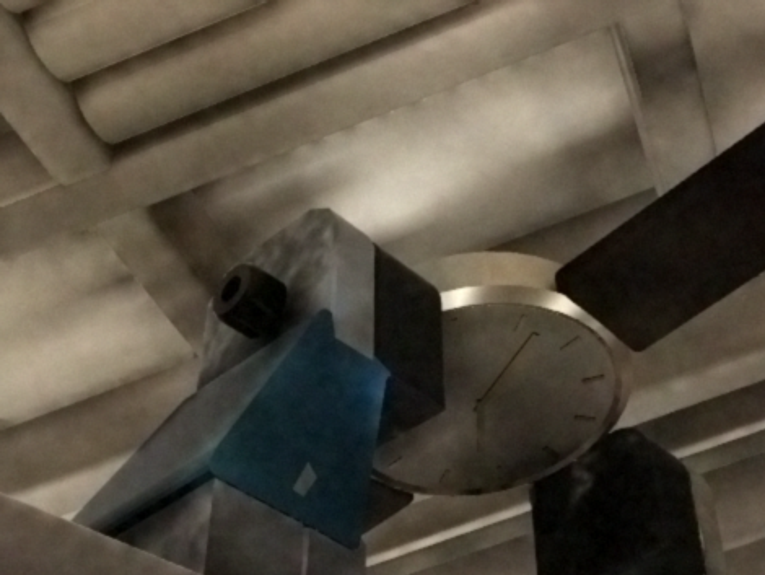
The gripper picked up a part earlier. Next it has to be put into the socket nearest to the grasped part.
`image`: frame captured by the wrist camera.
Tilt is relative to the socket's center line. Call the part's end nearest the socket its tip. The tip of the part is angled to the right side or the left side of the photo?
It is angled to the right side.
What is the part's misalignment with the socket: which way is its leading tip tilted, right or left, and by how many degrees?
Right, 1.5 degrees
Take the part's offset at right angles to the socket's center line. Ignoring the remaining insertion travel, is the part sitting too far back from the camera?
No.
